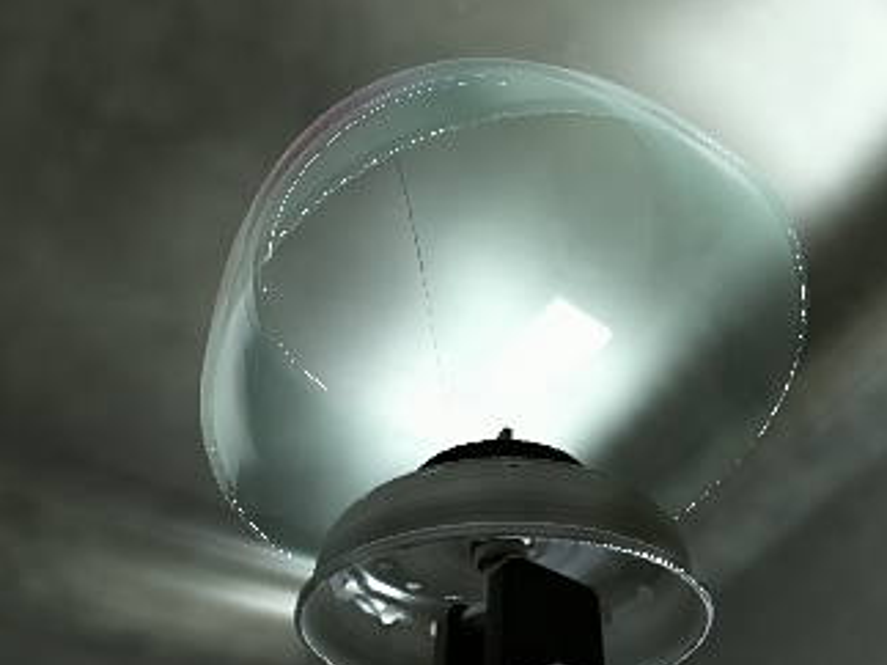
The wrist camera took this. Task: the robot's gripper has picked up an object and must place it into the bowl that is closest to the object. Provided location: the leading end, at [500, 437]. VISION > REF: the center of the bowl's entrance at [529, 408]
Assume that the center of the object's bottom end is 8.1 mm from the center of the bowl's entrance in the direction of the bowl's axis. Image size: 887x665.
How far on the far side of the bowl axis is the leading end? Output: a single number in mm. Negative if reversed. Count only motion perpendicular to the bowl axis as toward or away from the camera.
-3.2
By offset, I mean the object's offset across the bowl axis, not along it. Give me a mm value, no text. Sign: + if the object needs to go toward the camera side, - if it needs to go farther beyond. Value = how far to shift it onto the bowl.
-3.2
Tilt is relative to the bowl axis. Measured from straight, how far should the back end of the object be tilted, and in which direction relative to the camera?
3°, toward the camera
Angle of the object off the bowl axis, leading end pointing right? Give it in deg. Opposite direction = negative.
16
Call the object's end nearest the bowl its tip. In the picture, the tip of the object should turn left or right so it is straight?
left
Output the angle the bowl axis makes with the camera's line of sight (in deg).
46 deg
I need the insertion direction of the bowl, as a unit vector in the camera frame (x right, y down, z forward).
[-0.30, -0.72, 0.63]
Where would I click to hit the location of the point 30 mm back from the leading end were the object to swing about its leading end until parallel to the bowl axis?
[540, 539]
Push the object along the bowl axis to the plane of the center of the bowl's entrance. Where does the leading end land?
[491, 413]
